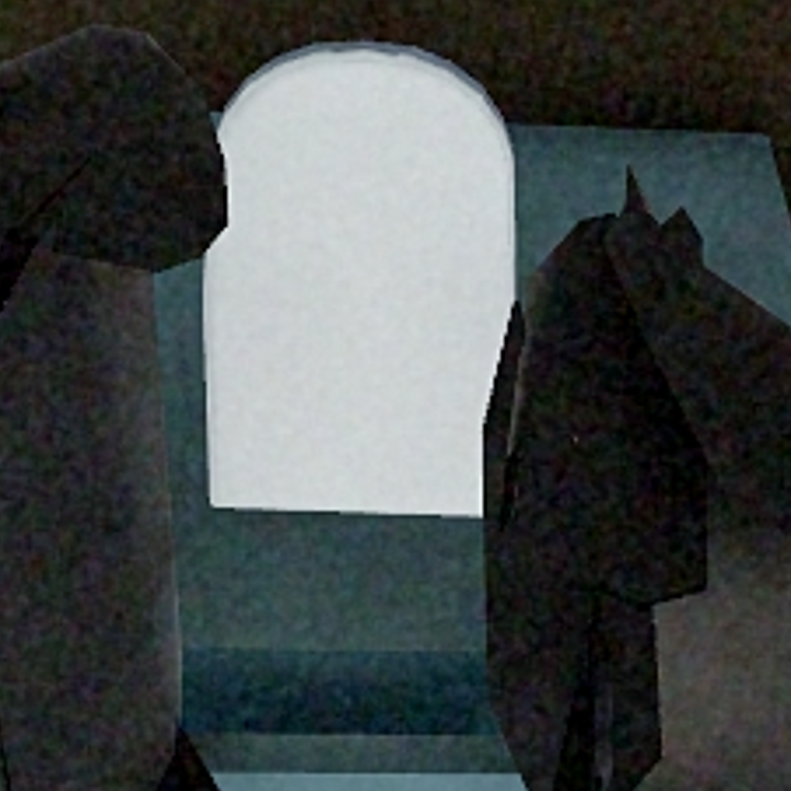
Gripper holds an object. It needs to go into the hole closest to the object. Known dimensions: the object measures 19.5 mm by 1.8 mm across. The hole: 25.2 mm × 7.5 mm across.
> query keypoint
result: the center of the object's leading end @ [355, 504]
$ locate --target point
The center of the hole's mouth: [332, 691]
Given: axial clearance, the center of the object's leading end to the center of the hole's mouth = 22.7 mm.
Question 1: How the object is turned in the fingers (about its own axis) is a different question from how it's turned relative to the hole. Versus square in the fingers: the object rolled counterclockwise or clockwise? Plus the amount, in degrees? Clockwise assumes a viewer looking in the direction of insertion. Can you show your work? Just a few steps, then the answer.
Across its leading end, its midline runs from [211, 499] to [499, 509]
Square in the fingers, that would run from [211, 498] to [499, 510]
So it's rolled about 0°
Answer: 0°
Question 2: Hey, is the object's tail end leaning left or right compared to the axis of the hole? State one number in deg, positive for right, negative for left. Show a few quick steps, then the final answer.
Leading end at [355, 504]
30 mm back along its center line: [362, 147]
If it were straight, that would be at [402, 175]
The difference has a component of 43.9 px left
At about 17.41 px/mm, that's 43.9 / 17.41 = 2.5 mm
Its tail end leans asin(2.5 / 30) = 5° that way, so its leading end points right
Answer: -5
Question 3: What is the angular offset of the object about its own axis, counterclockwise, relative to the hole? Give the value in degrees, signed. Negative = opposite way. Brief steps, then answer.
Across its leading end, its midline runs from [211, 499] to [499, 509]
Matched to the hole, that would run from [210, 508] to [499, 500]
So it's rolled about 5° clockwise
Answer: -5
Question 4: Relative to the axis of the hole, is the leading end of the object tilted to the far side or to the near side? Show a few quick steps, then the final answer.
Leading end at [355, 504]
30 mm back along its center line: [362, 147]
If it were straight, that would be at [402, 175]
The difference has a component of 23.8 px to the far side
At about 11.6 px/mm, that's 23.8 / 11.6 = 2.1 mm
Its tail end leans asin(2.1 / 30) = 4° that way, so its leading end points to the near side
Answer: near side
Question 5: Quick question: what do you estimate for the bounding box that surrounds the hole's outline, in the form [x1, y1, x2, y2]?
[163, 647, 503, 735]
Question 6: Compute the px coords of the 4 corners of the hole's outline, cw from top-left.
[164, 647], [494, 652], [503, 735], [163, 732]
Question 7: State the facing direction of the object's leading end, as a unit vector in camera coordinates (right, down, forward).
[-0.02, 0.75, 0.66]
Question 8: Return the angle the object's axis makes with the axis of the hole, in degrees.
6°
